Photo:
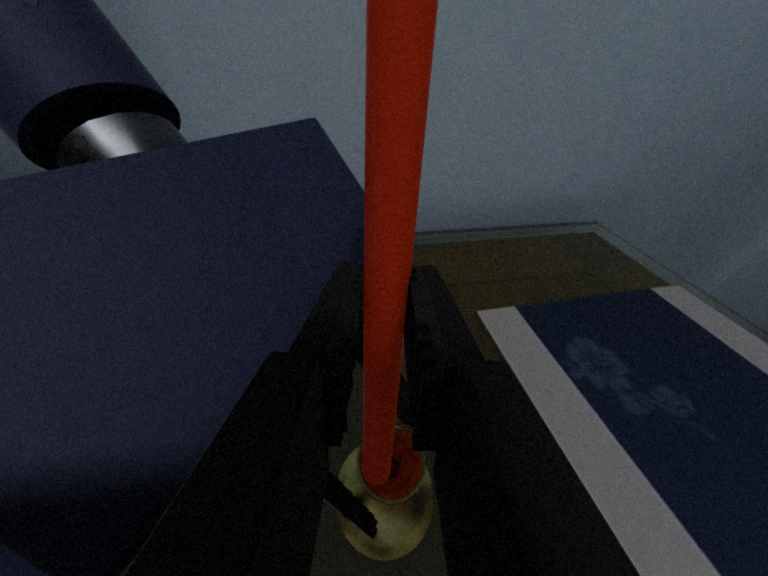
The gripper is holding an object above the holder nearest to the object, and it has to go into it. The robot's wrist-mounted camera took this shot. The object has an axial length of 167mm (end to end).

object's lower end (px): (376, 470)
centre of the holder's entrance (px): (390, 460)
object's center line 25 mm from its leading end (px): (378, 436)
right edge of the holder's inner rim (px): (421, 461)
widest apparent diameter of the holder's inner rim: 70 px
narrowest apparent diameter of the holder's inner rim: 60 px
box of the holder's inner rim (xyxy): [360, 428, 421, 498]
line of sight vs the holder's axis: 15°
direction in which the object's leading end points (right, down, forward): [-0.04, 0.85, 0.52]
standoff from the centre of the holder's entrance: 24.4 mm
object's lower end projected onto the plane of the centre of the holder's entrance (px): (375, 484)

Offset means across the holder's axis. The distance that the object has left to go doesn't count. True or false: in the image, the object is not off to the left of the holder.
False

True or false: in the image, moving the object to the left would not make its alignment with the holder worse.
False

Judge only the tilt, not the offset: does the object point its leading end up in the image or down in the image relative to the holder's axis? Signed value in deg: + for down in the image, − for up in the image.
11

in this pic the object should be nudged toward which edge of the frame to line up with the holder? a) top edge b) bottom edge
a
